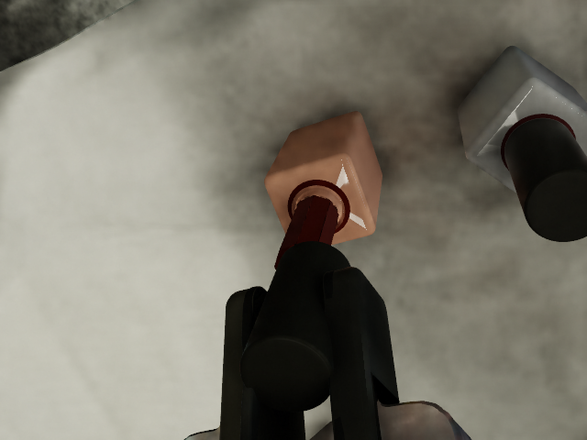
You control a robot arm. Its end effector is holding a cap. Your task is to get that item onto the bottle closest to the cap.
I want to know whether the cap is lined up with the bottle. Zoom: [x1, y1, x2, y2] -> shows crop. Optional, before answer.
[200, 150, 490, 440]
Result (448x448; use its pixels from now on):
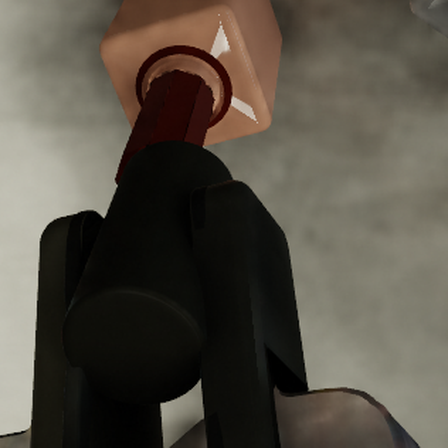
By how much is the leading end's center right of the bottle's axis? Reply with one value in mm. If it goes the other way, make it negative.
+3.9
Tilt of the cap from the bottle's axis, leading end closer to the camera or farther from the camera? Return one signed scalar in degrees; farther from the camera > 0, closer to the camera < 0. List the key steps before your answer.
Leading end at [178, 191]
30 mm back along its center line: [140, 323]
If it were straight, that would be at [140, 326]
The difference has a component of 2.9 px closer to the camera
At about 6.59 px/mm, that's 2.9 / 6.59 = 0.4 mm
Its tail end leans asin(0.4 / 30) = 1° that way, so its leading end points farther from the camera
=> +1
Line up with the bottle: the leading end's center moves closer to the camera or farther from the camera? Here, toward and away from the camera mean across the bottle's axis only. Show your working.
Leading end at [178, 191], bottle at [154, 179]
Gap along the axis ≈ 10.5 mm
Pushed straight on, it lands at [188, 155]
Its miss has a component of 33.1 px closer to the camera
Scale that way ≈ 5.46 px/mm
Offset = 33.1 / 5.46 = 6.1 mm
=> farther
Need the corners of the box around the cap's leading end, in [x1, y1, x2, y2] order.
[120, 139, 236, 239]
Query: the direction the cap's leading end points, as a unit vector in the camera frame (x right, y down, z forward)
[0.18, -0.44, 0.88]
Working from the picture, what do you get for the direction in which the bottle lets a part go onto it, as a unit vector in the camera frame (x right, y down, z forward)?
[0.18, -0.45, 0.87]
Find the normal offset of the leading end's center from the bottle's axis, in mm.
7.2
